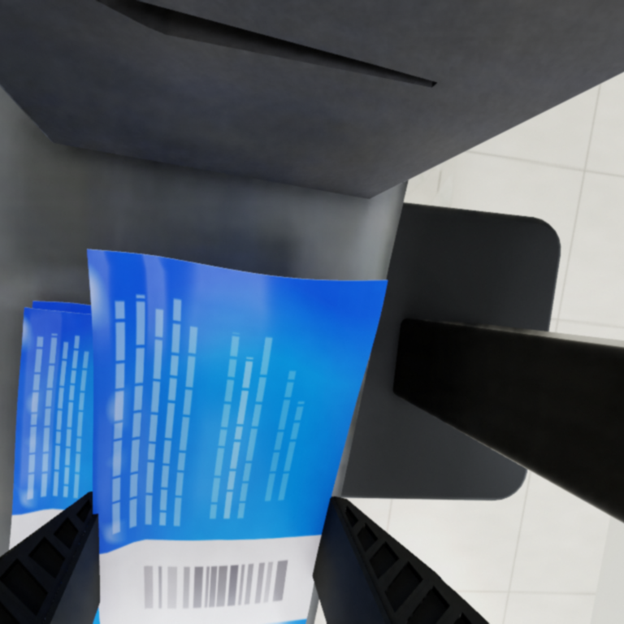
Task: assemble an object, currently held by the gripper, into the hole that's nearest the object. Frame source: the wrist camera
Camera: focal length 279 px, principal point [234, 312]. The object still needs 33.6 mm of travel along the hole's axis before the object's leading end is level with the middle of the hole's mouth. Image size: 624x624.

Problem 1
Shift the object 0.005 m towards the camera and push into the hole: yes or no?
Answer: No. Tilt the object's rear end 11 degrees towards the camera, pivoting on its leading end. Then make that move, and push it straight in.
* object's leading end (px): [250, 262]
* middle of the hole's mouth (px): [274, 50]
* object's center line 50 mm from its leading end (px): [226, 480]
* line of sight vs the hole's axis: 50 degrees
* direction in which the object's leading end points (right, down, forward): [0.10, -0.96, -0.25]
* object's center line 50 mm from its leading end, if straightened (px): [223, 516]
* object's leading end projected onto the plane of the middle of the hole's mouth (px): [270, 74]
